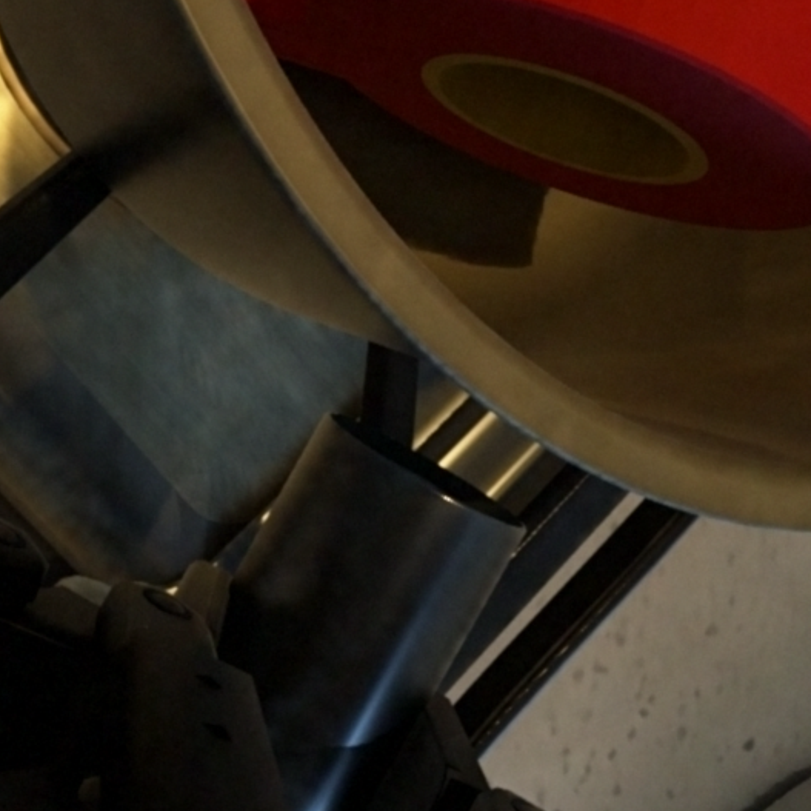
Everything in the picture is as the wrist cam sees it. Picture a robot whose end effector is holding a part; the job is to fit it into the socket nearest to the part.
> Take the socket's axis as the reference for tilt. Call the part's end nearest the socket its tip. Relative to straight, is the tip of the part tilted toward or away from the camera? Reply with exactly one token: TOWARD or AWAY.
TOWARD

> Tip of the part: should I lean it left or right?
Left.

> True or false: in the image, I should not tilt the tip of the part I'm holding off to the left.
False

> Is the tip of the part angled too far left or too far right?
Too far right

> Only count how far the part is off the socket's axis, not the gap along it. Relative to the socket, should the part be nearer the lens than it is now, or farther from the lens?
Nearer
